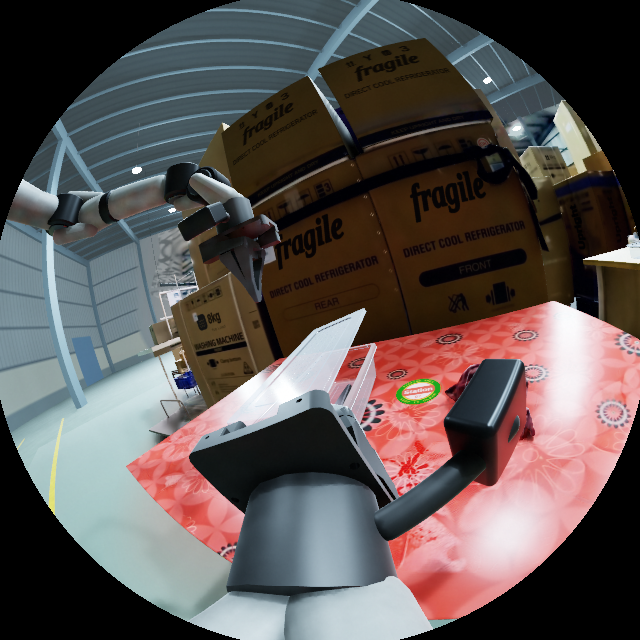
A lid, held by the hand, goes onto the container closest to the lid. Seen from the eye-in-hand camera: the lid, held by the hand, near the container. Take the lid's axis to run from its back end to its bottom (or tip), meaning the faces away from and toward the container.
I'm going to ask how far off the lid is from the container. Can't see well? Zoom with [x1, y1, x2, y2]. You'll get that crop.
[120, 220, 410, 510]
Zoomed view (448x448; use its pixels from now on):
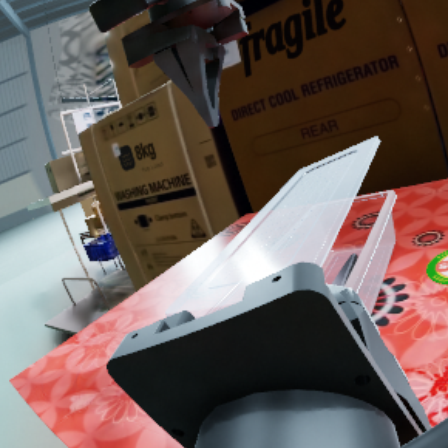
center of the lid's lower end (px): (302, 209)
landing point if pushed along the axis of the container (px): (315, 248)
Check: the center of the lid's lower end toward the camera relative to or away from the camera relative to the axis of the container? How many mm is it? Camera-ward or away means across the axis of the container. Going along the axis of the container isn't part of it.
Unclear from this view: somewhere between 4 mm toward and 12 mm away. I'd look again from closer, or from another side.
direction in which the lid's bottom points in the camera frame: [0.47, 0.87, 0.14]
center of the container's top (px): (315, 248)
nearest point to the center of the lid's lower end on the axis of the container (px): (302, 209)
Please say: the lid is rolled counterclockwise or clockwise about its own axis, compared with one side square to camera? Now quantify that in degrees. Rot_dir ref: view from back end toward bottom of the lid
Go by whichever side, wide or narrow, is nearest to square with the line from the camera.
31° clockwise
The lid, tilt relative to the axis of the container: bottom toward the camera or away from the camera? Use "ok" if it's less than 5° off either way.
ok
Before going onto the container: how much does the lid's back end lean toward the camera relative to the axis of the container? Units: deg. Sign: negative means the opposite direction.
0
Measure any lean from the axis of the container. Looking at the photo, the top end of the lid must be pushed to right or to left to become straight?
right
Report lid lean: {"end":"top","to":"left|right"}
{"end":"top","to":"left"}
